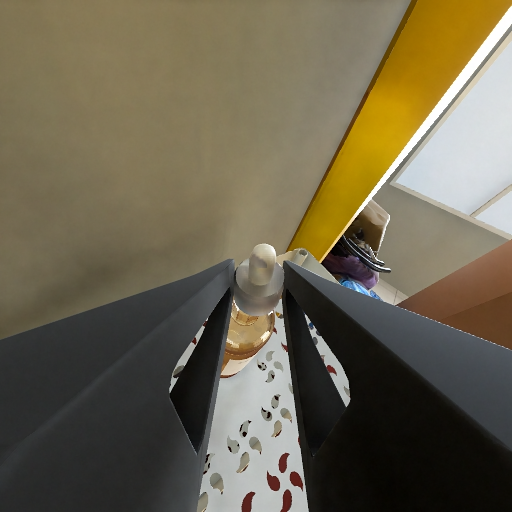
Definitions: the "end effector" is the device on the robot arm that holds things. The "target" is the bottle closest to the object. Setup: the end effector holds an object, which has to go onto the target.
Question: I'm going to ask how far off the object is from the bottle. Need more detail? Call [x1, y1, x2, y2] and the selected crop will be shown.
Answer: [210, 250, 350, 390]
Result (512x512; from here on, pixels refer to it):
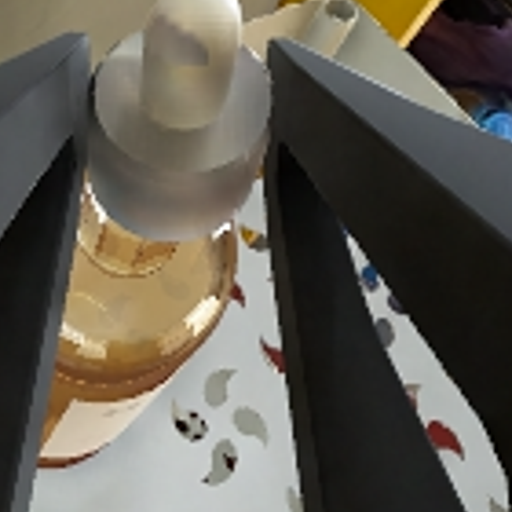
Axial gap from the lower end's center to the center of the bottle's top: 22.4 mm
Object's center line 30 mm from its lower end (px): (176, 25)
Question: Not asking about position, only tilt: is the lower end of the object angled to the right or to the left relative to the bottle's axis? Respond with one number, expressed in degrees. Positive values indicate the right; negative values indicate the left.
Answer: +10
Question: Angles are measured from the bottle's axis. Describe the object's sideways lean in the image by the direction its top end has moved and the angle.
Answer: Left, 10°
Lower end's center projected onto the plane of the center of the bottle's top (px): (143, 224)
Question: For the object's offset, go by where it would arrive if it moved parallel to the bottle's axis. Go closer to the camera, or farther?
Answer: Farther.
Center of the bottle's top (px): (144, 189)
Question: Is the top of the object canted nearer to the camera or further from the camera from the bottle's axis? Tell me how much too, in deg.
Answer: Nearer, 6°
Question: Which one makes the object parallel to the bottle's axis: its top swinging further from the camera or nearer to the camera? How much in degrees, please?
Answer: Further, 6°
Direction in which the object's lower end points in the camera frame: [-0.02, 0.64, 0.77]
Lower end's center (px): (171, 158)
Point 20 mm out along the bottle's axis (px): (168, 128)
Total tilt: 12°
